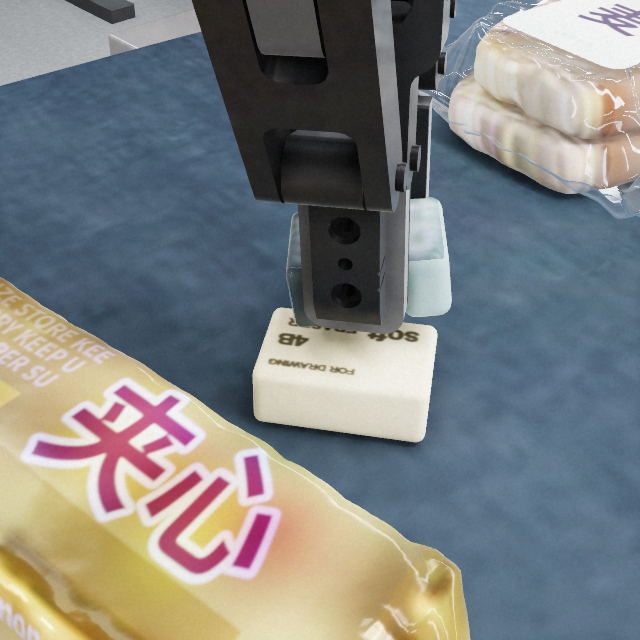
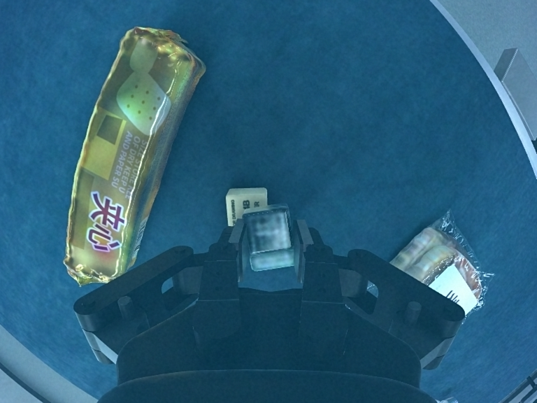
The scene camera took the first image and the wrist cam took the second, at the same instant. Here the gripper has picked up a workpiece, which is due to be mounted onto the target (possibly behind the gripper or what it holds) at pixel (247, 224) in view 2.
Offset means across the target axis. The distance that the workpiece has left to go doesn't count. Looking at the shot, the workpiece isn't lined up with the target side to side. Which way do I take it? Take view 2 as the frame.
Left
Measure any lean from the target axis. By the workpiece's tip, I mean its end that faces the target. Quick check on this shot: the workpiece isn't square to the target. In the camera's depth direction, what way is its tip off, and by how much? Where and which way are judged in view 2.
Away from the camera, 9°
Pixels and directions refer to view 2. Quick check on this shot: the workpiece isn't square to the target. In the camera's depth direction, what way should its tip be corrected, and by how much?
Toward the camera, 9°
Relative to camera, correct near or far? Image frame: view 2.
Near
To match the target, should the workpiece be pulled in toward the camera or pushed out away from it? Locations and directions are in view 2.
Pulled in
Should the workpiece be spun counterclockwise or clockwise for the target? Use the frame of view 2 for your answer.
Clockwise
